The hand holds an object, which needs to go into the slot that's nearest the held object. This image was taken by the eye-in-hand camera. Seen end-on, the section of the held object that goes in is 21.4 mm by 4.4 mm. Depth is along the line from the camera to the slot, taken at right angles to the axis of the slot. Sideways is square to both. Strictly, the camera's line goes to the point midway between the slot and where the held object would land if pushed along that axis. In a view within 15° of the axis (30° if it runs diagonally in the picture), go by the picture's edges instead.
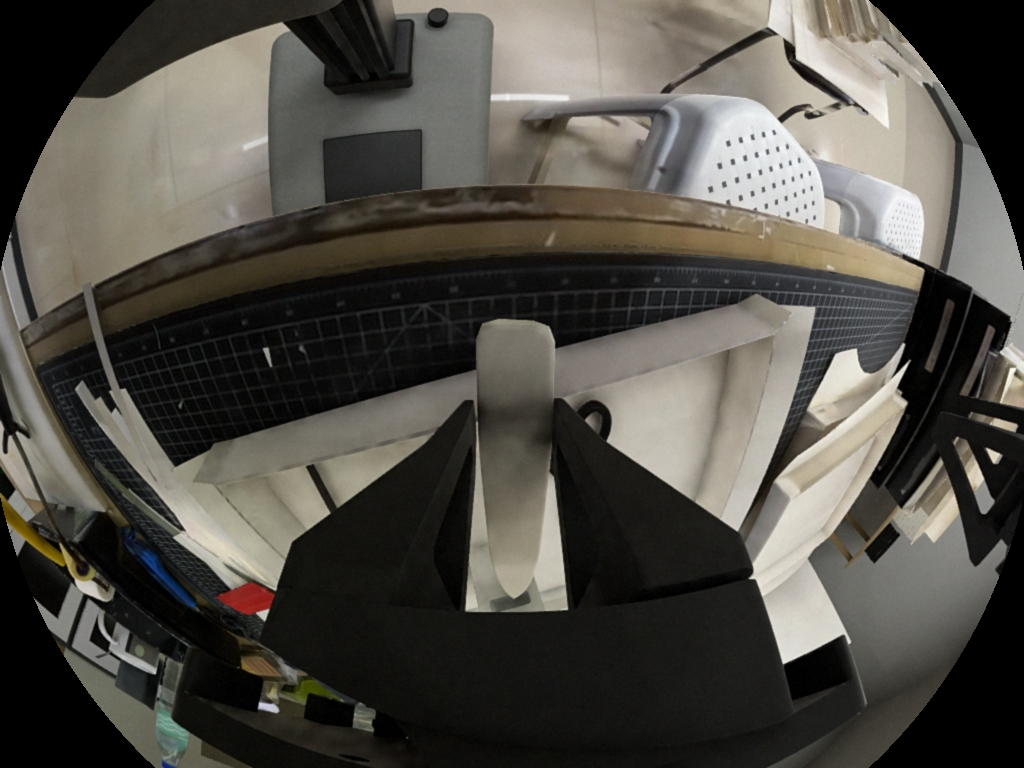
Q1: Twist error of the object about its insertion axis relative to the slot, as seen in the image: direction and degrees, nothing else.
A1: clockwise 21°

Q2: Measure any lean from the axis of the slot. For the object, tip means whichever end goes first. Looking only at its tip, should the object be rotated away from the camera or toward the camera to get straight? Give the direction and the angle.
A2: Toward the camera, 5°

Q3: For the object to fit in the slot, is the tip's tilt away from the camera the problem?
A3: Yes

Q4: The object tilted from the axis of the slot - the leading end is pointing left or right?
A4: left

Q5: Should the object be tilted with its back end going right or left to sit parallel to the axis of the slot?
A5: left

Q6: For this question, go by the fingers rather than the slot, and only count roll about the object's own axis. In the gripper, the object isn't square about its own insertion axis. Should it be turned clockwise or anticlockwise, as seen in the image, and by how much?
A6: anticlockwise, 7°

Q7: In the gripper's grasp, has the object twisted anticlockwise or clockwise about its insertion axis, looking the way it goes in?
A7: Clockwise
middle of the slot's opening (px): [510, 602]
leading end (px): [513, 596]
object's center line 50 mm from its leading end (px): [514, 562]
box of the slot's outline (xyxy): [489, 591, 530, 612]
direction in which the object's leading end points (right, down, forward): [0.00, 0.82, 0.57]
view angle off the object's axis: 21 degrees
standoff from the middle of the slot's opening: 8 mm
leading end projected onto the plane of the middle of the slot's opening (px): [516, 600]
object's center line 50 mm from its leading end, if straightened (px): [497, 562]
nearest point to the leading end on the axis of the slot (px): [507, 597]
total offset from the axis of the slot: 4 mm
